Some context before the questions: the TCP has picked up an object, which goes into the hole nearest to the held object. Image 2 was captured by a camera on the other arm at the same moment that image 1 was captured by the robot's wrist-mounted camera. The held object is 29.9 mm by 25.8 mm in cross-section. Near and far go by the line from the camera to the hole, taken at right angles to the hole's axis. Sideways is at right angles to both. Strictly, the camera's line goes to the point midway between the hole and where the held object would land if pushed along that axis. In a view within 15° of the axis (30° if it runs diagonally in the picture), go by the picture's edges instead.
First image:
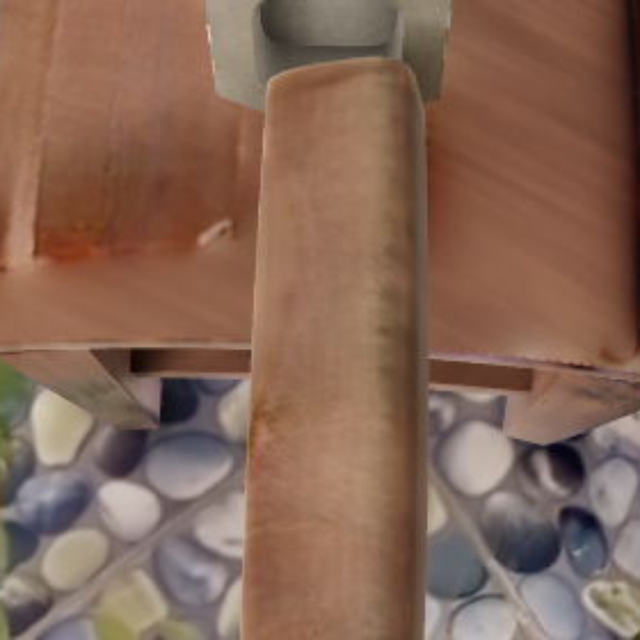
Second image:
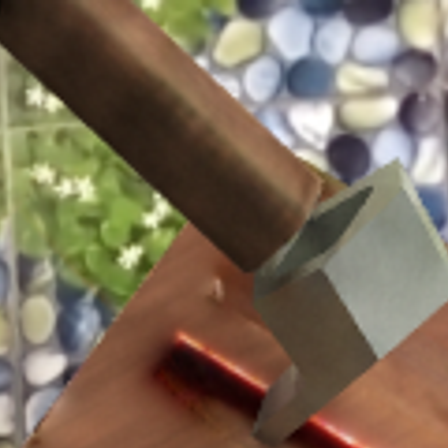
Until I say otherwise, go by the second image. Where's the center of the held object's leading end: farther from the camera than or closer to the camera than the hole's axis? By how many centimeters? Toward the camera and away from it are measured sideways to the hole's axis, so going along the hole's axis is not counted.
farther, 0.04 cm

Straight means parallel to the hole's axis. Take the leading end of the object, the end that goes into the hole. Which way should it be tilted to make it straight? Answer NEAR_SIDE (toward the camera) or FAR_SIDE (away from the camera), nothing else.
FAR_SIDE

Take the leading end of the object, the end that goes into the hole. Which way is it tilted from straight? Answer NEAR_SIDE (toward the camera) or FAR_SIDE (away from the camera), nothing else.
NEAR_SIDE

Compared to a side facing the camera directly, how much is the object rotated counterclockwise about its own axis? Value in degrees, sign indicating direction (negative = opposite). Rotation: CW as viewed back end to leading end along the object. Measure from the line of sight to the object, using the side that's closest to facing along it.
-27

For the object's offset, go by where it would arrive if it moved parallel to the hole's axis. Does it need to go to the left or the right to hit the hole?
right

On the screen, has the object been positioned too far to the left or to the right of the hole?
It has been positioned too far to the left.

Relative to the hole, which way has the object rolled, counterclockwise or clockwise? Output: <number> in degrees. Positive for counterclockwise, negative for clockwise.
15

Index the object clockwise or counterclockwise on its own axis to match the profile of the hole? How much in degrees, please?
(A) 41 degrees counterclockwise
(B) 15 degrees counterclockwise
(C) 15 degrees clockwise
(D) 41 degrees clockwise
C

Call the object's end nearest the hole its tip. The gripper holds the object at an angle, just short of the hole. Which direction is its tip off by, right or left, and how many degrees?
Right, 10 degrees
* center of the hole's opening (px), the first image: (327, 46)
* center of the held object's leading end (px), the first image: (348, 90)
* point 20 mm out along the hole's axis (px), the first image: (326, 101)
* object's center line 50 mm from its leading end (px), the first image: (343, 295)
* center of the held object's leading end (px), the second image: (287, 234)
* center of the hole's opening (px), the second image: (320, 233)
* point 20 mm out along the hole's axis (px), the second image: (293, 189)
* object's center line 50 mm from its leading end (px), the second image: (192, 142)
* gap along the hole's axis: 0.84 cm
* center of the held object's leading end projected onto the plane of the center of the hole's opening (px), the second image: (298, 251)
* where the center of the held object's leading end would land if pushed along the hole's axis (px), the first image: (348, 68)
